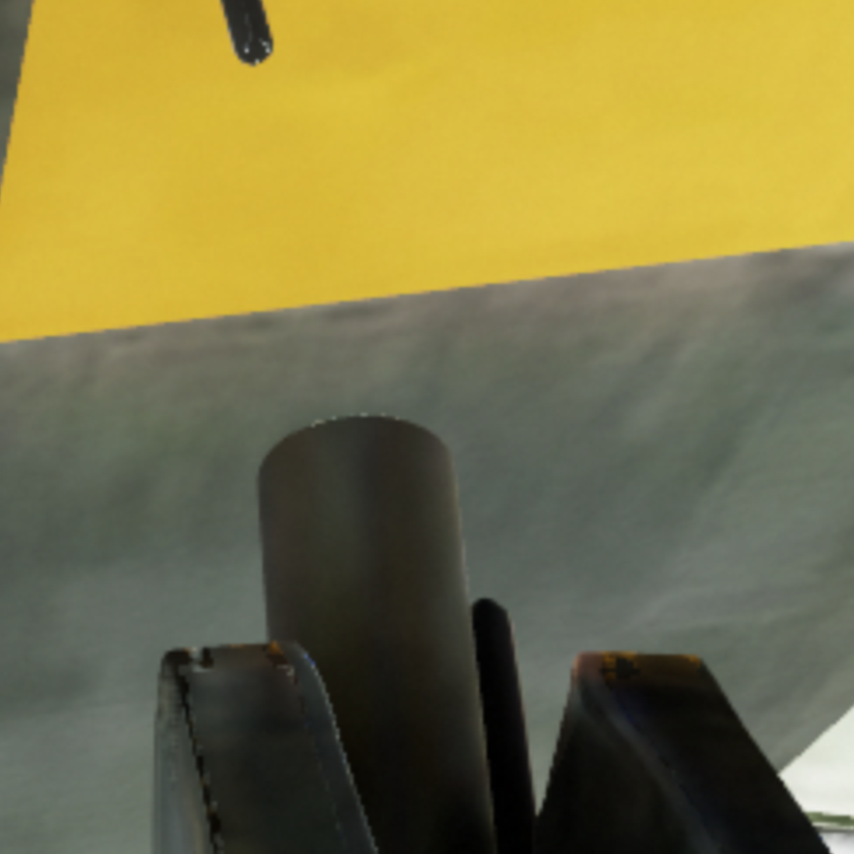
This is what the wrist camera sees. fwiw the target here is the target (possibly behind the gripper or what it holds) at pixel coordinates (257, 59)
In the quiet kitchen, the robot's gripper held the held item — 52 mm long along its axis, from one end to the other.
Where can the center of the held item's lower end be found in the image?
(355, 471)

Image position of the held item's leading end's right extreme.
(453, 455)

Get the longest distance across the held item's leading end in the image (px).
198

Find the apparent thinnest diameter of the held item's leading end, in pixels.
113

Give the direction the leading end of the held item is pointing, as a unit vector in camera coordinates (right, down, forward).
[0.00, -0.84, 0.54]

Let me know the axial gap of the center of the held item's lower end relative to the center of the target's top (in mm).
29

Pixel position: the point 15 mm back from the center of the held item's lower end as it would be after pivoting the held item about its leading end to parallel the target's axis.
(414, 683)

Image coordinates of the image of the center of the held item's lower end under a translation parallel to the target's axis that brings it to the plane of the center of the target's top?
(249, 95)

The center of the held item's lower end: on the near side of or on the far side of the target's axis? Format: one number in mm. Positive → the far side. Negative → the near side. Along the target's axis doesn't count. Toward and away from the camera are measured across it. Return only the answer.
4

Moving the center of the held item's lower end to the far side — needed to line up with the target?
no

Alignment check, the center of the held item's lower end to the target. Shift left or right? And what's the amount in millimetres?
1 mm right

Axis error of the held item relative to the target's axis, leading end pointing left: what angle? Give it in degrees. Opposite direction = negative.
-8.3

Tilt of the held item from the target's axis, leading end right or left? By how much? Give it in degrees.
8.3° right

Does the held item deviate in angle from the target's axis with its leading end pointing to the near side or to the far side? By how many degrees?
9.1° to the far side

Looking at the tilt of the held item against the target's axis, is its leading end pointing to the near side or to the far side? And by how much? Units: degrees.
9.1° to the far side
